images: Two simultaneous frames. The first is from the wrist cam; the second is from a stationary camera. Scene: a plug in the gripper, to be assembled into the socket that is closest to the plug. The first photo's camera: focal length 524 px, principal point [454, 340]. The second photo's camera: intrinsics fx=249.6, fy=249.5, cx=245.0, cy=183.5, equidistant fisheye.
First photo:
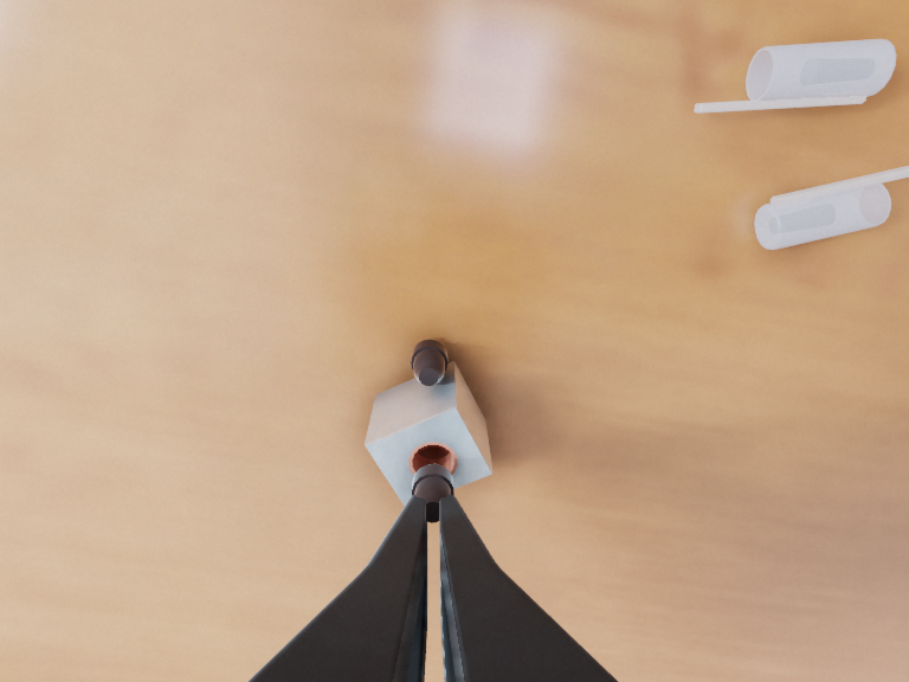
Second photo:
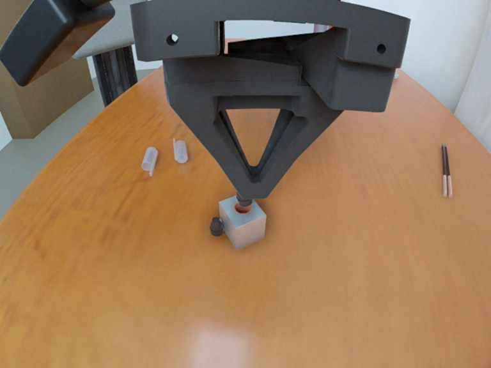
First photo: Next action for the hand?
Tilt the plug's back end 9.4° away from the viewer, pivoting on its leading end. Move the plug 0.0016 m toward the viewer. Then slide it straight in.
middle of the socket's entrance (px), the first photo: [433, 462]
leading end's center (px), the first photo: [433, 479]
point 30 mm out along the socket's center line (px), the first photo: [430, 565]
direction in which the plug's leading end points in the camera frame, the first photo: [-0.03, -0.25, 0.97]
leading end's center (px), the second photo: [245, 202]
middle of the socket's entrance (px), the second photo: [242, 207]
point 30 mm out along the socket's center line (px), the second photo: [242, 168]
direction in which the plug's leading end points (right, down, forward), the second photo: [0.16, 0.73, 0.67]
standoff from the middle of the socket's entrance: 0.0042 m
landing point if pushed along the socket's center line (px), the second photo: [245, 207]
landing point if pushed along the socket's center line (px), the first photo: [433, 468]
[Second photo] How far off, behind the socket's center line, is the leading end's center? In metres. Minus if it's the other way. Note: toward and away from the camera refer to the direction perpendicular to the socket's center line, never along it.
+0.0001
